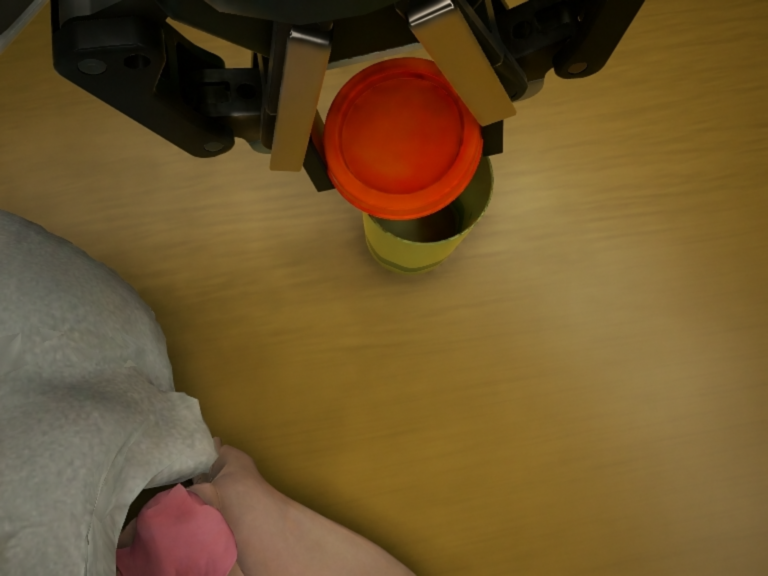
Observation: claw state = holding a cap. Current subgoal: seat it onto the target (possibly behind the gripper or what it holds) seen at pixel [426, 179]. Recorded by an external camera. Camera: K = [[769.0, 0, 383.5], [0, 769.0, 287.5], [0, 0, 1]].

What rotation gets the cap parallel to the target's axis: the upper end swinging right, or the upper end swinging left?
Right
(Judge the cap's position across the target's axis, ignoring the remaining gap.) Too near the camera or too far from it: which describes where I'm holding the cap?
Too far from it.
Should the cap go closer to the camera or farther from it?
Closer
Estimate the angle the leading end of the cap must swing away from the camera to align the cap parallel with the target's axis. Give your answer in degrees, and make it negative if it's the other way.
-6
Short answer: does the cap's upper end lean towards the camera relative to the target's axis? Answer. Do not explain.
Yes
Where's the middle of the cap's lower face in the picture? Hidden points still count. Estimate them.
(403,140)
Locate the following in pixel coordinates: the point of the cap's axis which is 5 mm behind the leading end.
(402,134)
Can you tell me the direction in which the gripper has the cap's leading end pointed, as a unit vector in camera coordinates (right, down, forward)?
[0.11, 0.18, 0.98]
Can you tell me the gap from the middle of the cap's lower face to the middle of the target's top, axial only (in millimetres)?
11.5
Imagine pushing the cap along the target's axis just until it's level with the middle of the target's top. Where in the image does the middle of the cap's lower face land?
(403,156)
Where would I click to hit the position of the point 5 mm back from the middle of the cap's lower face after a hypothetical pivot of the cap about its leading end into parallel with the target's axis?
(403,132)
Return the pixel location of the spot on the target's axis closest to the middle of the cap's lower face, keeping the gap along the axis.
(428,164)
